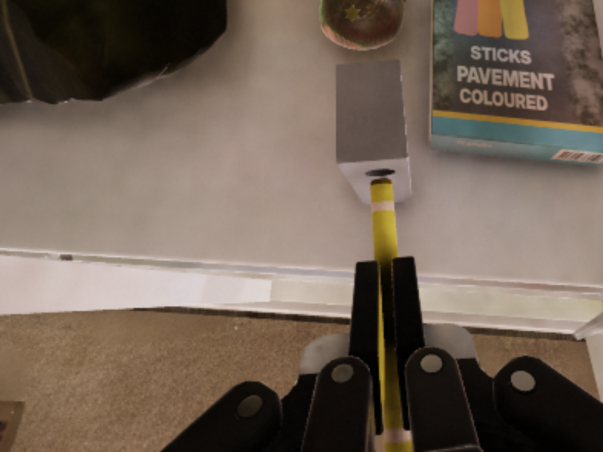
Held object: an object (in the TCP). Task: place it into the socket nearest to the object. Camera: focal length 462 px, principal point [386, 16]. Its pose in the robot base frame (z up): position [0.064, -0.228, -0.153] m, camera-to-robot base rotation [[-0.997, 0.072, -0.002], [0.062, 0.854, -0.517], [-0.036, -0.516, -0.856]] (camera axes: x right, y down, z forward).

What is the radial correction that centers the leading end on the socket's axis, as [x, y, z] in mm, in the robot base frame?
[0.2, 0.0, -2.1]
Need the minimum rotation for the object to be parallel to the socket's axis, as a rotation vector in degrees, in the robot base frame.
[0, 0, -1]
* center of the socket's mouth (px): [380, 172]
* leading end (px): [380, 180]
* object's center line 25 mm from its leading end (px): [386, 260]
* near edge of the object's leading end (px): [380, 177]
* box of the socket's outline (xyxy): [364, 169, 395, 176]
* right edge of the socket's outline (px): [395, 171]
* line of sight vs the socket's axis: 77°
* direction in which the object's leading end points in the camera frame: [-0.08, -0.85, 0.52]
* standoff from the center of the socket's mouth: 3.0 mm
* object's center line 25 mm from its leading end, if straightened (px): [385, 260]
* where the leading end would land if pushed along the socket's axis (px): [380, 171]
